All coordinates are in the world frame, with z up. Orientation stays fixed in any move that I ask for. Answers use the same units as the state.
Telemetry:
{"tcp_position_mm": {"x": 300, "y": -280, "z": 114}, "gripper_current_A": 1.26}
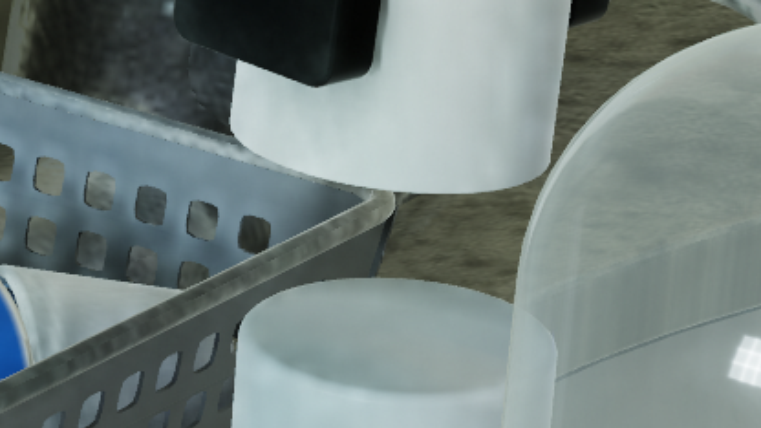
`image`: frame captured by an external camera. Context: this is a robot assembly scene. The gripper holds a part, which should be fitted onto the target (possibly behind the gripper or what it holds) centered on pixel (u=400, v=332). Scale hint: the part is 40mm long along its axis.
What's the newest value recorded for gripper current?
1.26 A
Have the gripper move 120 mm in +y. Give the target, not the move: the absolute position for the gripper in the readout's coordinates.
{"x": 300, "y": -160, "z": 114}
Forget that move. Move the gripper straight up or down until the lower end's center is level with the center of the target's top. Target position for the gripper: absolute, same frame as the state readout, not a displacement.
{"x": 300, "y": -280, "z": 93}
